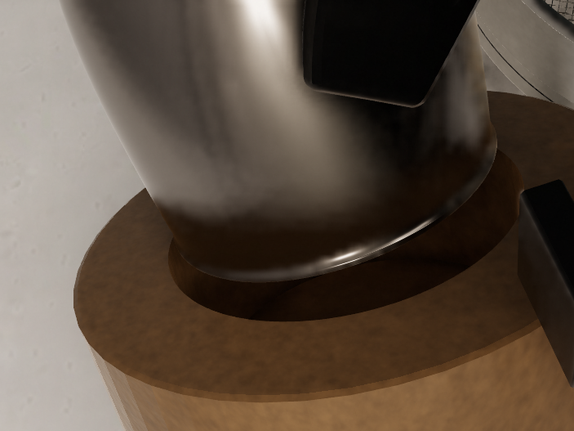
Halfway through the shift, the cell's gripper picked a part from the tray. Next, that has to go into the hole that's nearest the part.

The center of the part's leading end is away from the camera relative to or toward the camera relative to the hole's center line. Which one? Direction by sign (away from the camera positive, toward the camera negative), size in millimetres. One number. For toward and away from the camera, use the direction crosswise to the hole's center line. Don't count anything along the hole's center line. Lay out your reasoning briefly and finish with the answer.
Leading end at (329, 184), hole at (338, 213)
Gap along the axis ≈ 5.4 mm
Pushed straight in, it lands at (334, 206)
Its miss has a component of 8.5 px away from the camera
Scale that way ≈ 2.26 px/mm
Offset = 8.5 / 2.26 = 3.8 mm
Final answer: +3.8
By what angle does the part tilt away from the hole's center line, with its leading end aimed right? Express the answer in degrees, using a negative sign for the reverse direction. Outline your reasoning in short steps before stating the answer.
Leading end at (329, 184)
30 mm back along its center line: (284, 54)
If it were straight, that would be at (297, 50)
The difference has a component of 13.0 px left
At about 5.16 px/mm, that's 13.0 / 5.16 = 2.5 mm
Its tail end leans asin(2.5 / 30) = 5° that way, so its leading end points right
Final answer: +5
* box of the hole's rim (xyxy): [169, 129, 522, 321]
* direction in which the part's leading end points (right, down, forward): [0.35, 0.78, 0.52]
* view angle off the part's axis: 63°
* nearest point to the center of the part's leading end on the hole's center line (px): (333, 191)
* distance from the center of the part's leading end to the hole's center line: 3.8 mm
